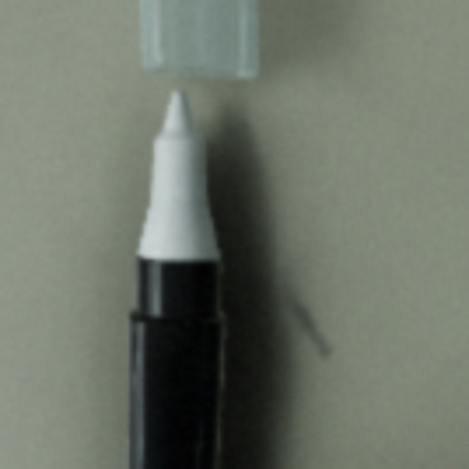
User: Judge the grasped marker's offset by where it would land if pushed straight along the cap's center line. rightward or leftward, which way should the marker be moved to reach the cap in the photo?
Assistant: rightward
